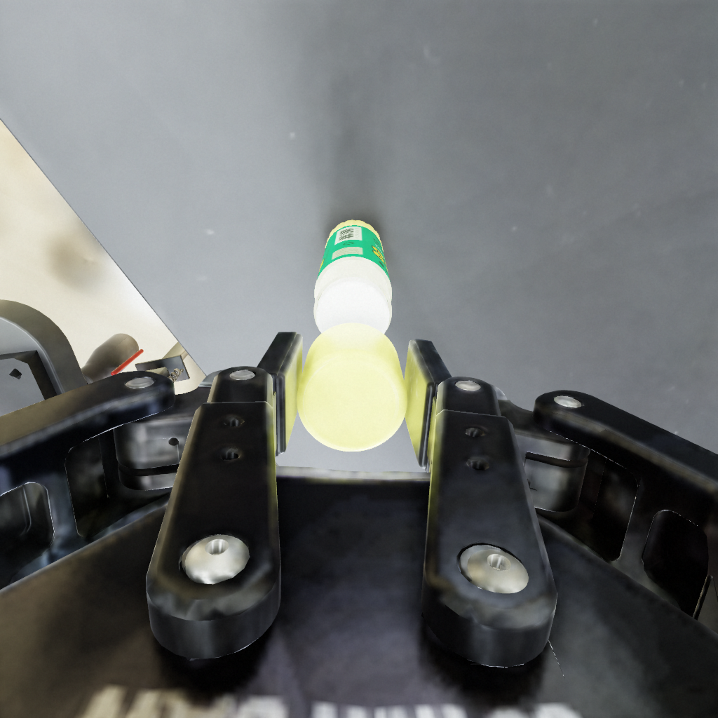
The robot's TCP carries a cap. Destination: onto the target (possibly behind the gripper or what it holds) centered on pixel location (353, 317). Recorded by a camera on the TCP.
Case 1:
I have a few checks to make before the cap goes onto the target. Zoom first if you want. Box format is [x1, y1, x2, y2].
[240, 240, 460, 460]
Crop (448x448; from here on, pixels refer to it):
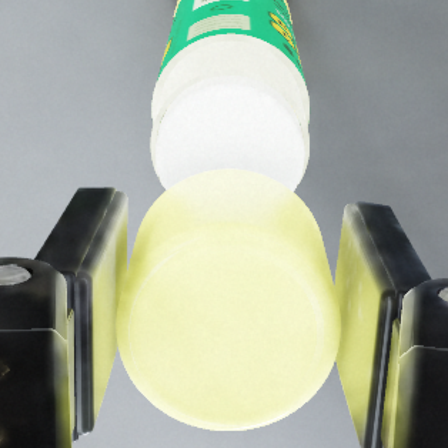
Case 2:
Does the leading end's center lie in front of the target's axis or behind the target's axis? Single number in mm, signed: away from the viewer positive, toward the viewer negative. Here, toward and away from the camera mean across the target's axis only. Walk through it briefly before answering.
Leading end at (229, 260), target at (230, 157)
Gap along the axis ≈ 9.8 mm
Pushed straight on, it lands at (229, 235)
Its miss has a component of 77.7 px away from the viewer
Scale that way ≈ 5.51 px/mm
Offset = 77.7 / 5.51 = 14.1 mm
Answer: 14.1
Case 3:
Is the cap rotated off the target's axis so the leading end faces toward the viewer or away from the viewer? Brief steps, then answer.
If it were straight, the cap would be seen about 26° from end-on
It's seen about 20° from end-on
Its back end leans 26 - 20 = 6° toward the viewer, so its leading end points away from the viewer
Answer: Away
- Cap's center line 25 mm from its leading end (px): (228, 322)
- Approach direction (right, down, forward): [-0.01, -0.42, 0.91]
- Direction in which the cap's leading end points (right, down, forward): [-0.01, -0.33, 0.95]
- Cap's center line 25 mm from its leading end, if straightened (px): (227, 339)
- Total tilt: 6 deg
